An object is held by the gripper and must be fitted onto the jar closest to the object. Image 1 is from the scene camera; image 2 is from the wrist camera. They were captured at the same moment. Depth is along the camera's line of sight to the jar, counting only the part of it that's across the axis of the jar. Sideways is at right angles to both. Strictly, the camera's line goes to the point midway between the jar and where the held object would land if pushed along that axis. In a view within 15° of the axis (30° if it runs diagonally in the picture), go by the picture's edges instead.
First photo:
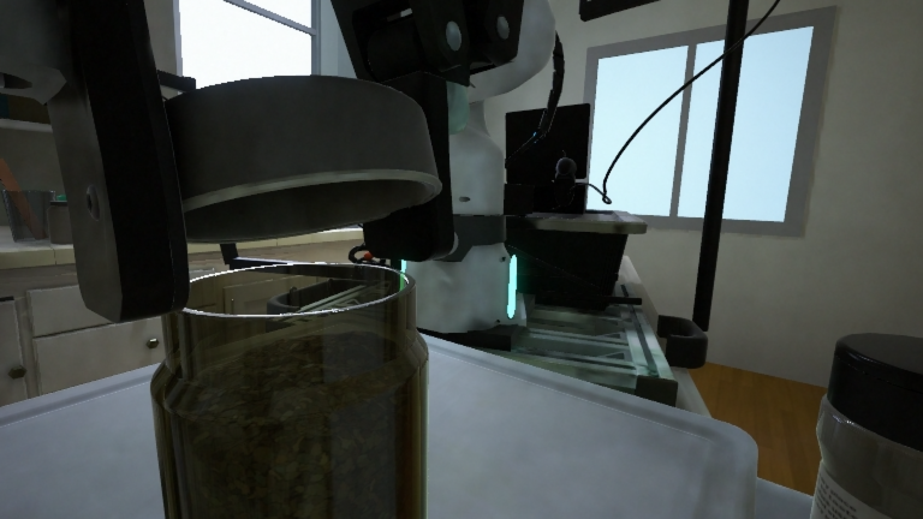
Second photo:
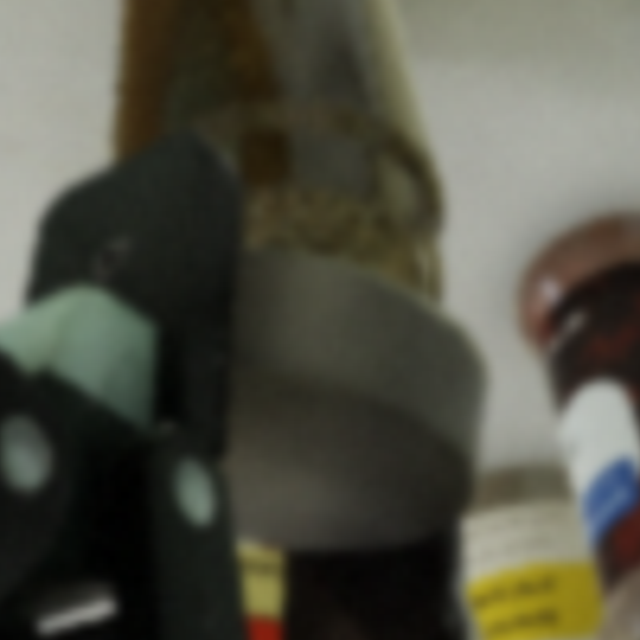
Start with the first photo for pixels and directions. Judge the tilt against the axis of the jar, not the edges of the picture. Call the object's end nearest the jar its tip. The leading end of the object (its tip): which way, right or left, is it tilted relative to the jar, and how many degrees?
Right, 9°

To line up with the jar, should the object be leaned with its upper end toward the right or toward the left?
Its upper end should be leaned toward the right.

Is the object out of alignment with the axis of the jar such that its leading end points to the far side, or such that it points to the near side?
near side

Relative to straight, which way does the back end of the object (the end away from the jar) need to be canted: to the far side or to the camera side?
Camera side

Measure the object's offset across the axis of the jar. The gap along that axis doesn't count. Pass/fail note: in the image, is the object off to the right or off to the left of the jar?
Off to the right
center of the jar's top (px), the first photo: (300, 282)
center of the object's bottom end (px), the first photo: (311, 216)
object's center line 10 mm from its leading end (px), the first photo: (298, 158)
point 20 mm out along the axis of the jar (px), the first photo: (294, 162)
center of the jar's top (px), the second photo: (284, 305)
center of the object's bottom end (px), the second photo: (288, 365)
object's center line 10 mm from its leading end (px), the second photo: (271, 444)
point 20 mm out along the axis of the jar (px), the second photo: (295, 440)
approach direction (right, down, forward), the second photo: [0.01, -0.64, 0.77]
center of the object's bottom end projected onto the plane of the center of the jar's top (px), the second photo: (282, 292)
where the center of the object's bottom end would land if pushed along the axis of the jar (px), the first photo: (314, 281)

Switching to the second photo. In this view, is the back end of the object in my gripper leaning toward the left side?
Yes

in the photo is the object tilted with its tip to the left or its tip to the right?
right
